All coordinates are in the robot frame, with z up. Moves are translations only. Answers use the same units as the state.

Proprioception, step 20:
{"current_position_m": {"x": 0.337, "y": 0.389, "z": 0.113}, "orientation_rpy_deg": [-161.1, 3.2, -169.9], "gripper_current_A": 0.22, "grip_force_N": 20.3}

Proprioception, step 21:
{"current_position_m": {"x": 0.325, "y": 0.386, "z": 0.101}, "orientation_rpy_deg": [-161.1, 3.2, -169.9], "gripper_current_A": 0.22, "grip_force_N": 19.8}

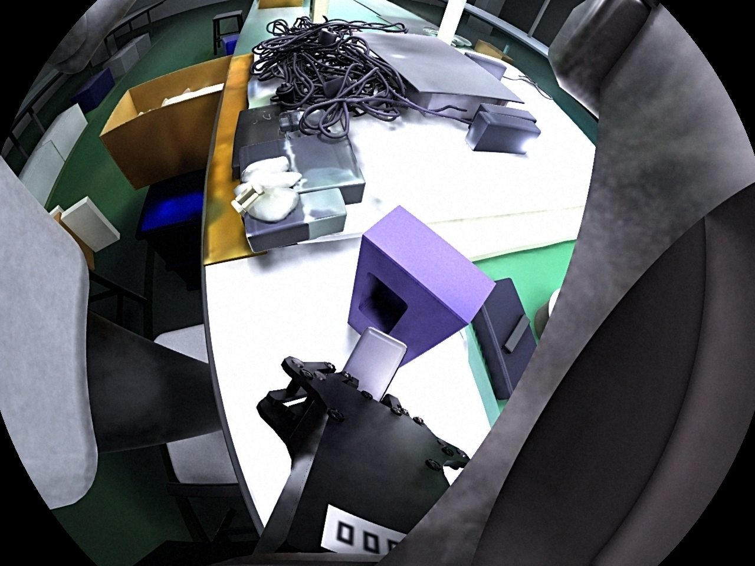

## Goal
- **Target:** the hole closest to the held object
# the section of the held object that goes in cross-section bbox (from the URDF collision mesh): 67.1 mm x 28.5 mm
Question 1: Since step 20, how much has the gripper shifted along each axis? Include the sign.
{"x": -0.012, "y": -0.003, "z": -0.012}
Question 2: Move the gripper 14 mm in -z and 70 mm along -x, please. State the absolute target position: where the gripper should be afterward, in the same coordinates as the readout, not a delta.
{"x": 0.255, "y": 0.386, "z": 0.087}
